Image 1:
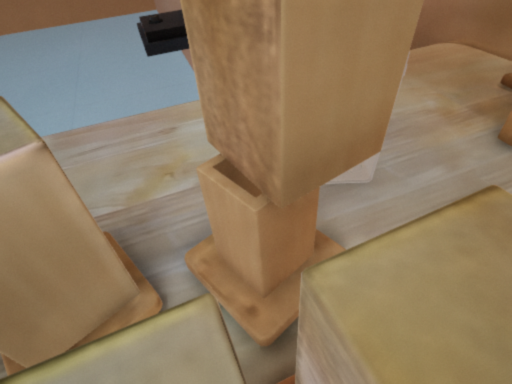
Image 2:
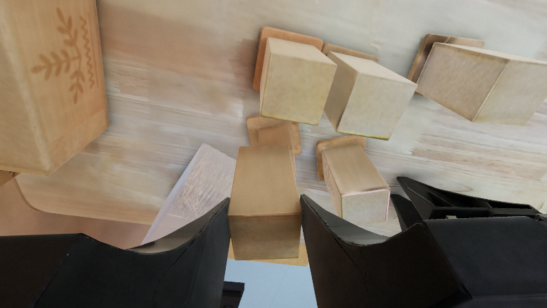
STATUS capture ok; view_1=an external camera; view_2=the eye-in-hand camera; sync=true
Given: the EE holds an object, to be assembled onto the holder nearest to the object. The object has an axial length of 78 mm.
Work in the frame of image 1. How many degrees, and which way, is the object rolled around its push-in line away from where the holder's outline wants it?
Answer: 8° clockwise.
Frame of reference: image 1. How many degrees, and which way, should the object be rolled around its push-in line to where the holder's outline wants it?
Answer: 8° counterclockwise.
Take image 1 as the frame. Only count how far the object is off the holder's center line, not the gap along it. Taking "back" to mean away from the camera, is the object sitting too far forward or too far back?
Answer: too far back
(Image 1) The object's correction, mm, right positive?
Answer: -11 mm
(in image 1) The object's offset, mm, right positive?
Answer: 11 mm
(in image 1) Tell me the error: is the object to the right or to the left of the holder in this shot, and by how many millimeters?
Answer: To the right, 11 millimeters
